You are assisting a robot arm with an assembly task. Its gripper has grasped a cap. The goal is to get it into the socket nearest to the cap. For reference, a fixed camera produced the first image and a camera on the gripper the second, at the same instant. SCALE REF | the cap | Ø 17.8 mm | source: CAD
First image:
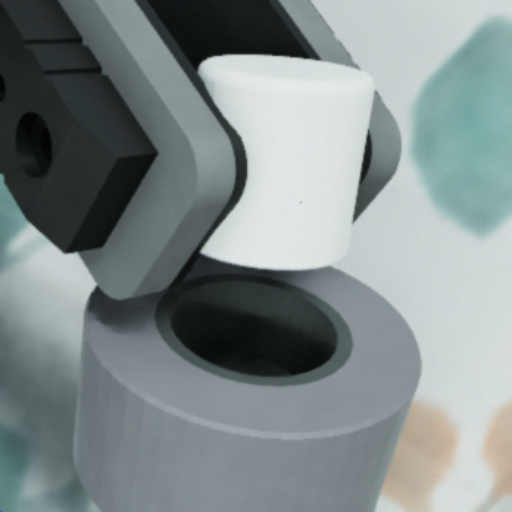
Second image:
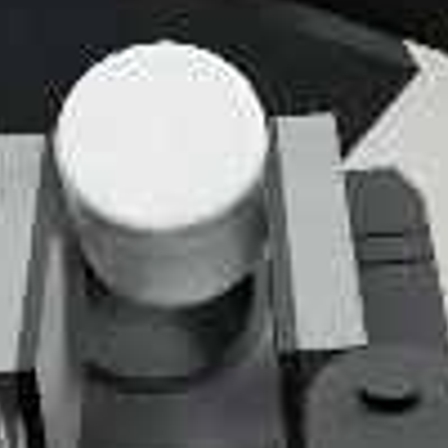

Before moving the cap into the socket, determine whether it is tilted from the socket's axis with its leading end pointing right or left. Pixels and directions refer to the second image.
right
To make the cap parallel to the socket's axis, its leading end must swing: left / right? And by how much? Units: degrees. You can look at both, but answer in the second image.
left, 5 deg
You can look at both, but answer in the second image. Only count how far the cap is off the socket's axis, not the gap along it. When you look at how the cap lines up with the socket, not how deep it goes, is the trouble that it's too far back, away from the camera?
Yes
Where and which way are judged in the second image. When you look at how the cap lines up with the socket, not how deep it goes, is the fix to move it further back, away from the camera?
No
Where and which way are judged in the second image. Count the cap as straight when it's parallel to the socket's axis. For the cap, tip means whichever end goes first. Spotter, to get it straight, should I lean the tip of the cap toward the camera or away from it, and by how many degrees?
Toward the camera, 11°
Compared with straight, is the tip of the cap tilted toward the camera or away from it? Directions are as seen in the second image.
The tip is tilted 11° away from the camera.
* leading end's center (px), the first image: (263,244)
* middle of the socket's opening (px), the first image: (253,326)
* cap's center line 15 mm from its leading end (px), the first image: (282,101)
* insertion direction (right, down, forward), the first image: [-0.10, 0.76, 0.64]
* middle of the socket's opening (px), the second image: (151,287)
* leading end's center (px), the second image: (173,216)
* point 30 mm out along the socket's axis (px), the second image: (160,101)
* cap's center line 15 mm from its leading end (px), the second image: (162,149)
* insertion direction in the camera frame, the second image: [-0.09, 0.60, 0.80]
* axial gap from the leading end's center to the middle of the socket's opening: 11.4 mm
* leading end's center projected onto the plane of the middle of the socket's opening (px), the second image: (169,282)
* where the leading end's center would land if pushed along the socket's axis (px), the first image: (245,332)
